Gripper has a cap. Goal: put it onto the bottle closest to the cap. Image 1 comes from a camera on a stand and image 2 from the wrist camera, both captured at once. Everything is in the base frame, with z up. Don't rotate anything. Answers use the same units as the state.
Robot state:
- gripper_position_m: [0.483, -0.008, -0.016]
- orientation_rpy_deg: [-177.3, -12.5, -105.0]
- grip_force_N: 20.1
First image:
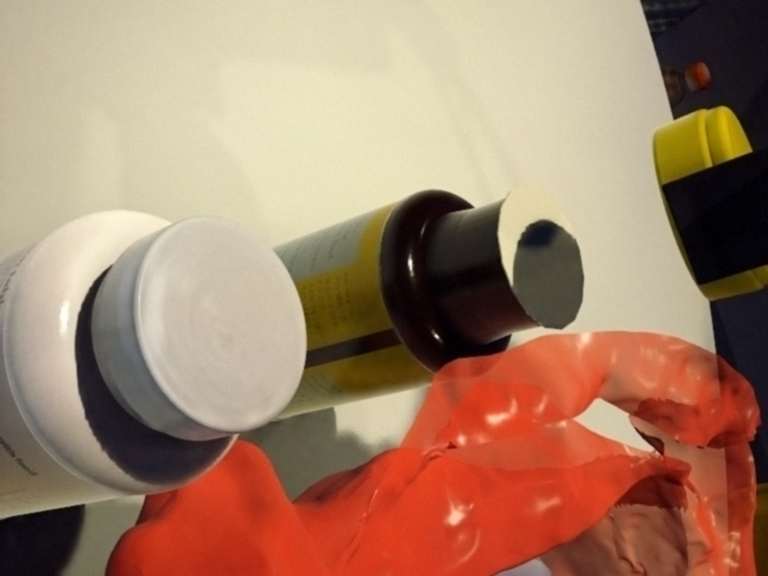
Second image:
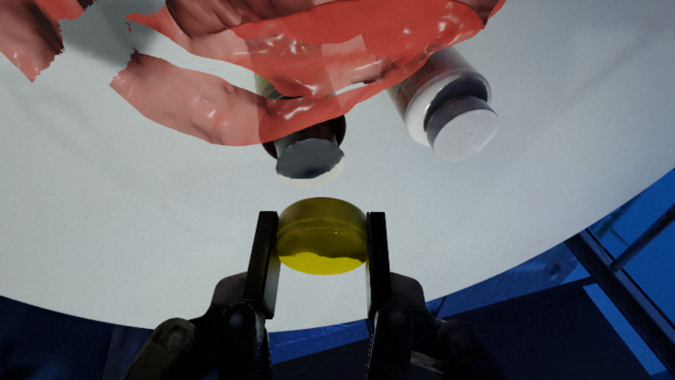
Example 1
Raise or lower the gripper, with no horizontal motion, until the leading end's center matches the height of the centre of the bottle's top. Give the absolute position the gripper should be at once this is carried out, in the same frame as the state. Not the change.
[0.483, -0.008, -0.053]
